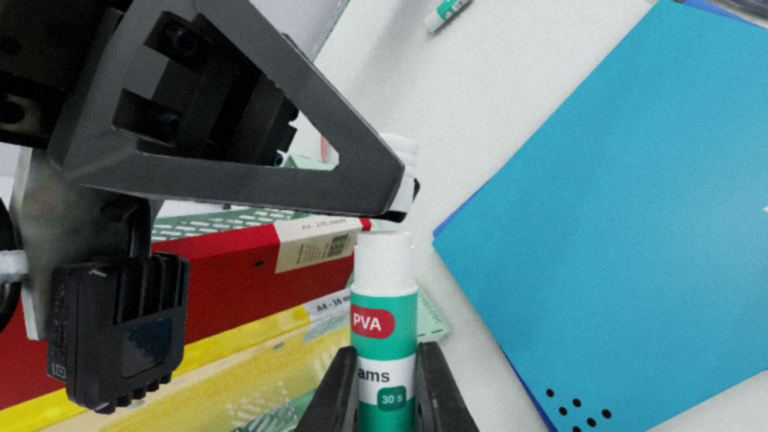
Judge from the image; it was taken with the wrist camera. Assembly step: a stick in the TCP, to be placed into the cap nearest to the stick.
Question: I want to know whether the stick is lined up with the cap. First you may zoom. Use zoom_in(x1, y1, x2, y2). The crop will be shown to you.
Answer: zoom_in(260, 140, 540, 420)
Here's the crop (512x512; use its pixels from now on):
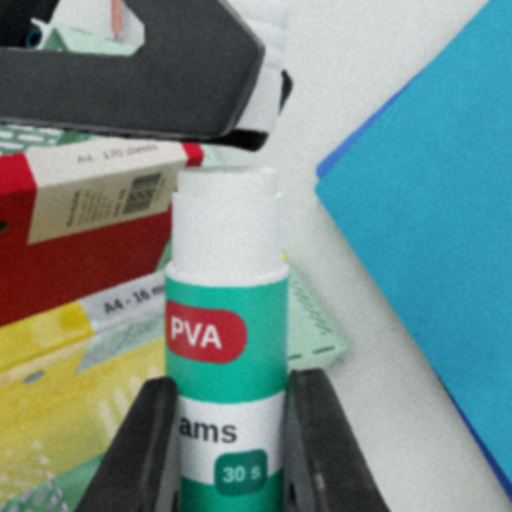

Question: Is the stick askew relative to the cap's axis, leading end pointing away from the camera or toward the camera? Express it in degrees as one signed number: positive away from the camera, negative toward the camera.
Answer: 0

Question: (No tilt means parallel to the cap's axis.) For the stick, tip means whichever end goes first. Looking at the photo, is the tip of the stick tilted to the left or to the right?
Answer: To the left.

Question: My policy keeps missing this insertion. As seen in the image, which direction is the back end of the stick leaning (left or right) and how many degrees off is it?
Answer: Right, 6 degrees
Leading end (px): (227, 168)
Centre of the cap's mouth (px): (214, 125)
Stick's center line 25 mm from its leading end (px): (226, 327)
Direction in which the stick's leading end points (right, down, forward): [0.01, -1.00, -0.01]
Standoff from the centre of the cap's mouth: 6 mm
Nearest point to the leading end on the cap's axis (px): (209, 165)
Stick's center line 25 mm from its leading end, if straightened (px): (208, 326)
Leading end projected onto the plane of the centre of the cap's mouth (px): (232, 127)
